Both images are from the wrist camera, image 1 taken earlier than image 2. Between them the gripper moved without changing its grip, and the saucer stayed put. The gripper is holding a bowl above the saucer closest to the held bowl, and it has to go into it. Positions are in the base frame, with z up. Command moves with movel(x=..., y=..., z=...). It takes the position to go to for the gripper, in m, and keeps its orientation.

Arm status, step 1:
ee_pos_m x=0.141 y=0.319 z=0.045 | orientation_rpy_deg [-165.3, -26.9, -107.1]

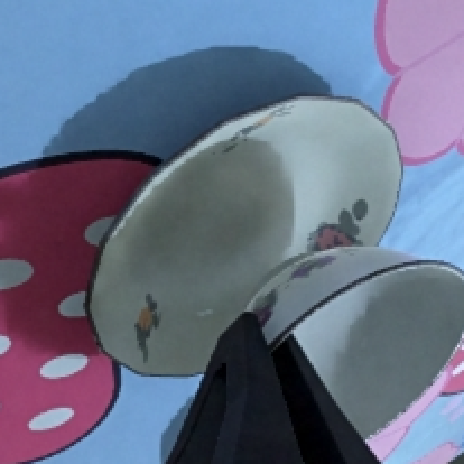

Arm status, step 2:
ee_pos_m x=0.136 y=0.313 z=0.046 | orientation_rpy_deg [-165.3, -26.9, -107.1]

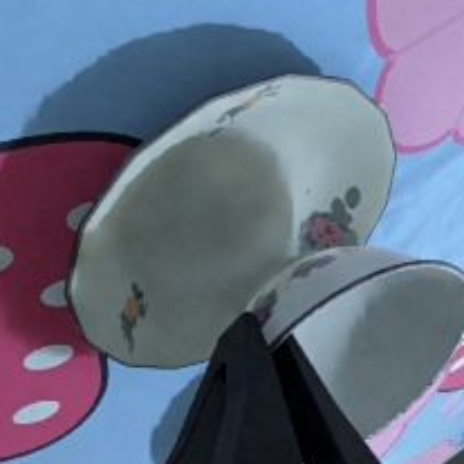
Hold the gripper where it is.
movel(x=0.136, y=0.313, z=0.046)
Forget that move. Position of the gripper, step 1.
x=0.141 y=0.319 z=0.045
